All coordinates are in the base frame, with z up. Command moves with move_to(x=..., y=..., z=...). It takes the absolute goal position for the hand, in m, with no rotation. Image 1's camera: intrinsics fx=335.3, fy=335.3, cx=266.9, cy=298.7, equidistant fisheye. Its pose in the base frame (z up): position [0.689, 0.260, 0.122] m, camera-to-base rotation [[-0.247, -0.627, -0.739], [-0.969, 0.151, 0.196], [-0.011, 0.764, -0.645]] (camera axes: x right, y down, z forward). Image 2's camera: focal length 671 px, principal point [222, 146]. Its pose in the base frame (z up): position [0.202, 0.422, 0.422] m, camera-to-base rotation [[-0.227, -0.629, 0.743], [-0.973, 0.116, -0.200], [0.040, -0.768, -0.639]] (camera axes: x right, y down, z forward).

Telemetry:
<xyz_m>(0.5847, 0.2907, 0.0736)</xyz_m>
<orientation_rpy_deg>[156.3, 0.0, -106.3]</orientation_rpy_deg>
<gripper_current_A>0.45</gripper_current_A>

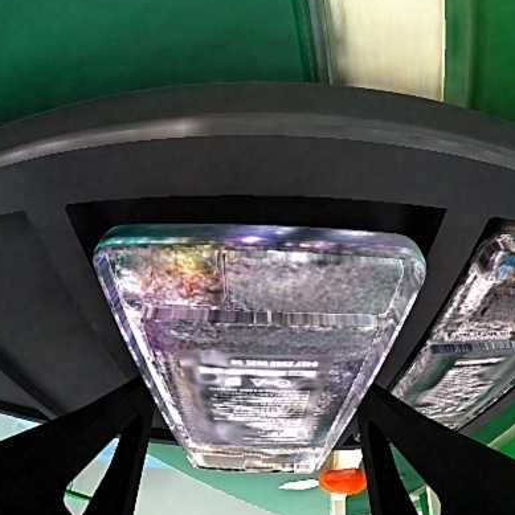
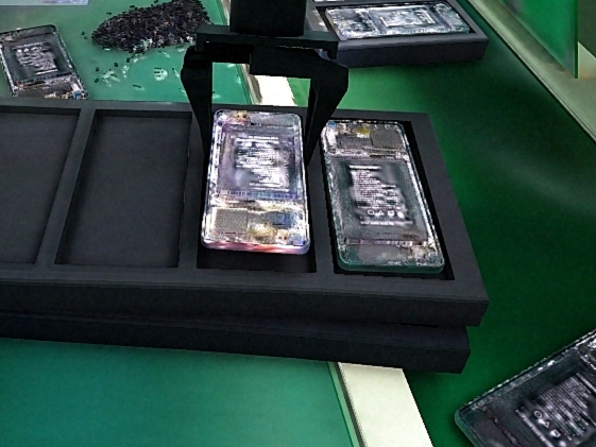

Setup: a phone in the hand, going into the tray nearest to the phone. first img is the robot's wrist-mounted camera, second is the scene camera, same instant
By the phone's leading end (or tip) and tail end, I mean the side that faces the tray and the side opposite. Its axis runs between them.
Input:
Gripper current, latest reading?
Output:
0.45 A

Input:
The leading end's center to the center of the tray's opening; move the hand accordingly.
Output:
move_to(x=0.5849, y=0.2909, z=0.0670)
